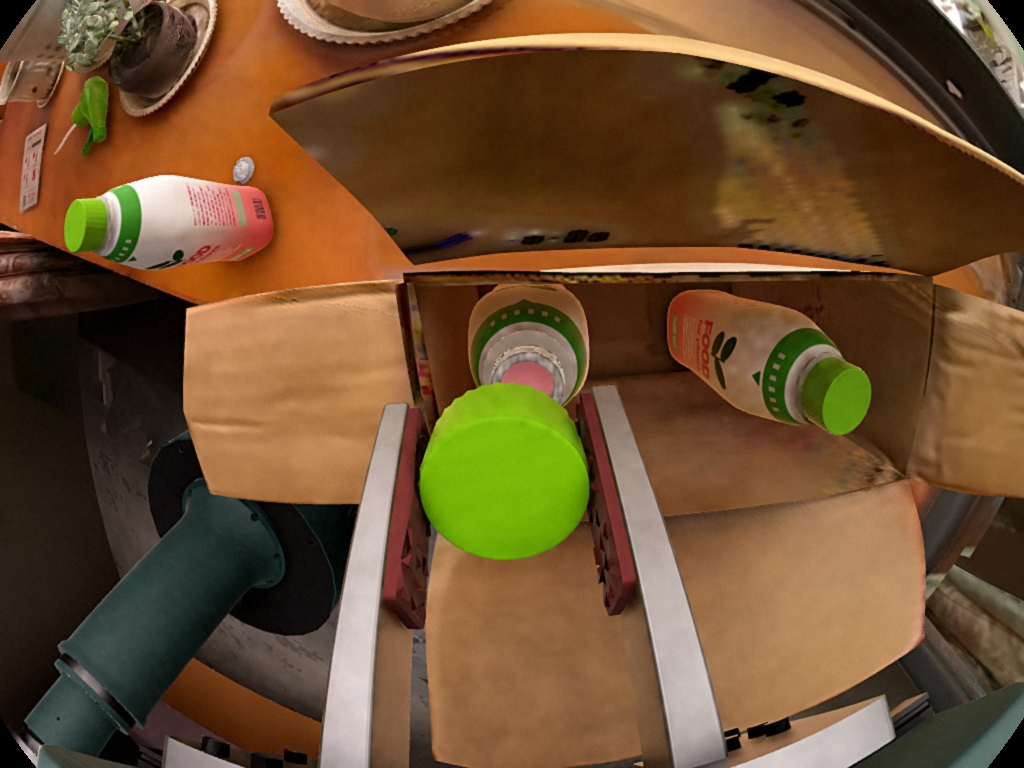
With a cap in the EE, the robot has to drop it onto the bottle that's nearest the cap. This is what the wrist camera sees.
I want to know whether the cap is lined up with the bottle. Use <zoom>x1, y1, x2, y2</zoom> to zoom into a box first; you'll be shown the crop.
<zoom>390, 290, 670, 570</zoom>
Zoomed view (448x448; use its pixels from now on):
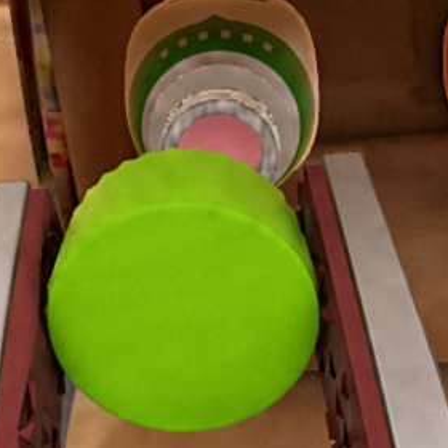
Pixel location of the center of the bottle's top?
(219, 156)
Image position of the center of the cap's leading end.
(184, 263)
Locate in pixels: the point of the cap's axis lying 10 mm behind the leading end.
(183, 302)
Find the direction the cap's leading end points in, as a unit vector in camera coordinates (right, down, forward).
[-0.01, -0.29, 0.96]
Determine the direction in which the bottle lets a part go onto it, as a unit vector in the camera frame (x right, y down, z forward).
[0.05, -0.30, 0.95]
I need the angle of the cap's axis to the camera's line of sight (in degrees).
27
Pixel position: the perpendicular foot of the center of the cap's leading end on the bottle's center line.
(212, 293)
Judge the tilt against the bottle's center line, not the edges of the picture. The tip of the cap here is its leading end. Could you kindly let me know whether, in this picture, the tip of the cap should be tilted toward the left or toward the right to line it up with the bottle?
The tip should be tilted toward the right.
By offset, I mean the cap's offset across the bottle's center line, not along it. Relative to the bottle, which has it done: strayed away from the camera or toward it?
toward
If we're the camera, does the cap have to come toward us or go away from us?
away from us
